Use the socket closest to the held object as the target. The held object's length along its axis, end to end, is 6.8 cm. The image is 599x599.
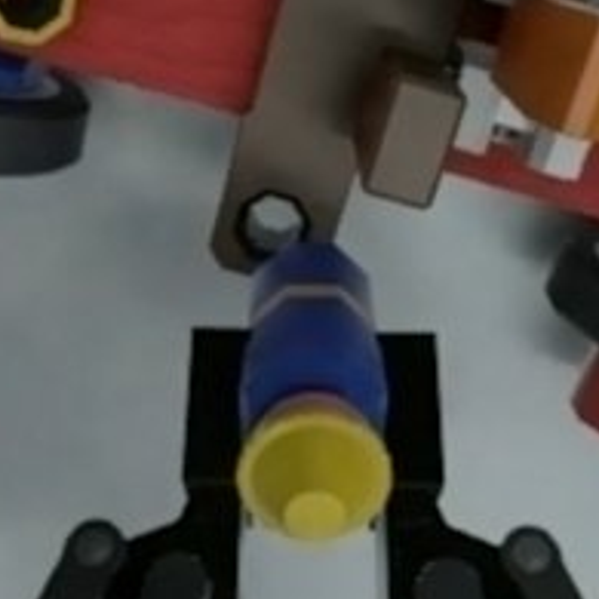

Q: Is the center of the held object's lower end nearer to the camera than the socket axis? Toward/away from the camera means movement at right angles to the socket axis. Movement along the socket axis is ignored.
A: No
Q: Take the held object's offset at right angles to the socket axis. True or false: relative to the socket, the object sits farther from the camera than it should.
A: True
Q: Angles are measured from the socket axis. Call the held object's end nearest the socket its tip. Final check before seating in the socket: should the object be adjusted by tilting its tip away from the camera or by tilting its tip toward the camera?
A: It should be adjusted by tilting its tip 3.3° away from the camera.
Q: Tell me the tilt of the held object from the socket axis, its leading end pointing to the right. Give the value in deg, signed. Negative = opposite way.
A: -1.5
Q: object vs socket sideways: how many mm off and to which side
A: 6.3 mm, right
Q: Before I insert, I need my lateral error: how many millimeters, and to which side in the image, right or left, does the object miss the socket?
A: 6.3 mm, right
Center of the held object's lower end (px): (310, 254)
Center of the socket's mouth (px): (272, 228)
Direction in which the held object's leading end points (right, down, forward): [-0.01, -0.44, 0.90]
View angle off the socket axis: 16.9°
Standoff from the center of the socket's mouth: 4.4 mm
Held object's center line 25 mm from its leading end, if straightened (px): (307, 313)
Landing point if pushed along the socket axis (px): (310, 245)
